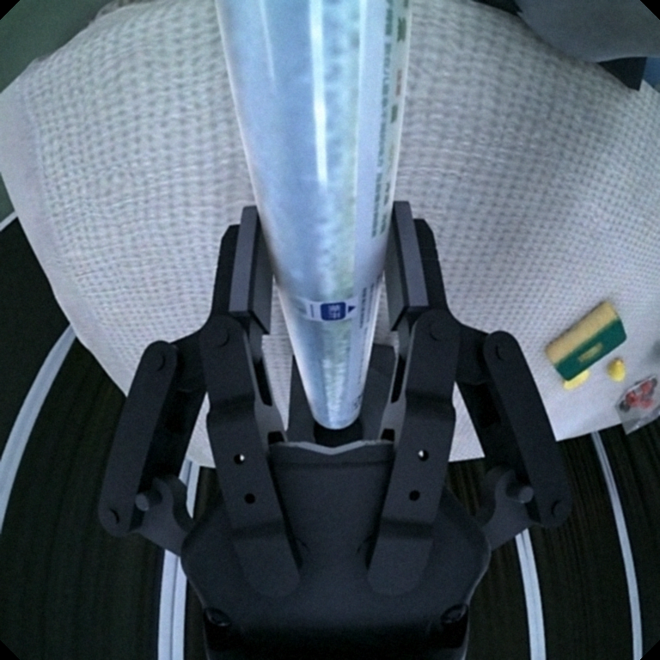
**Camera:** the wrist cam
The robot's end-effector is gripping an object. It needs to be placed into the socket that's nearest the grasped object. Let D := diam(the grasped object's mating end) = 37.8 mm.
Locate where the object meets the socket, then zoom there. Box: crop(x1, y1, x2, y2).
crop(190, 320, 420, 550)
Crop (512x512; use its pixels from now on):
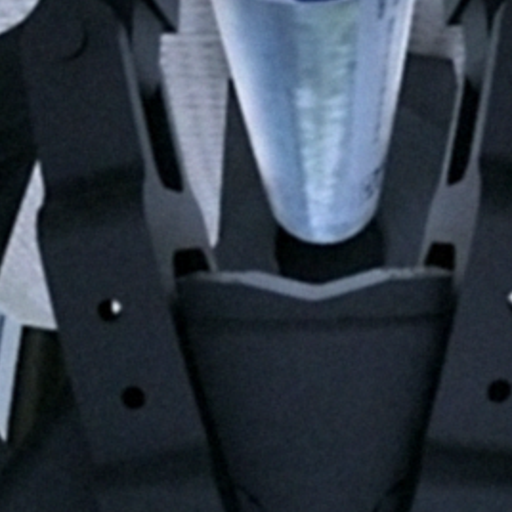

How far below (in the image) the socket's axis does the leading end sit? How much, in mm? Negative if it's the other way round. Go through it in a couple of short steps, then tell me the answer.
Leading end at (323, 190), socket at (330, 244)
Gap along the axis ≈ 5.2 mm
Pushed straight in, it lands at (323, 193)
Its miss has a component of 51.1 px up in the image
Scale that way ≈ 2.84 px/mm
Offset = 51.1 / 2.84 = 18.0 mm
=> -18.0

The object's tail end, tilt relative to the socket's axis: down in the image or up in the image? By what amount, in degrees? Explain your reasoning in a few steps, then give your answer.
Leading end at (323, 190)
50 mm back along its center line: (320, 134)
If it were straight, that would be at (325, 161)
The difference has a component of 27.7 px up in the image
At about 3.54 px/mm, that's 27.7 / 3.54 = 7.8 mm
Its tail end leans asin(7.8 / 50) = 9° that way, so its leading end points down in the image
=> Up, 9 degrees

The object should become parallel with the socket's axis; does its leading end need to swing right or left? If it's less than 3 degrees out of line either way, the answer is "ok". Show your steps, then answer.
Leading end at (323, 190)
50 mm back along its center line: (320, 134)
If it were straight, that would be at (325, 161)
The difference has a component of 4.8 px left
At about 3.65 px/mm, that's 4.8 / 3.65 = 1.3 mm
Its tail end leans asin(1.3 / 50) = 1° that way, so its leading end points right
=> ok
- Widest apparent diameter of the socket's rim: 118 px
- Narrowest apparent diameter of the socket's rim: 115 px
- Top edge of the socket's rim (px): (330, 186)
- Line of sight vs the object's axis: 18 degrees
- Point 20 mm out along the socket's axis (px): (332, 239)
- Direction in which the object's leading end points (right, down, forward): [0.03, 0.53, 0.85]
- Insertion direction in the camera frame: [0.01, 0.39, 0.92]
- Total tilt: 9 degrees
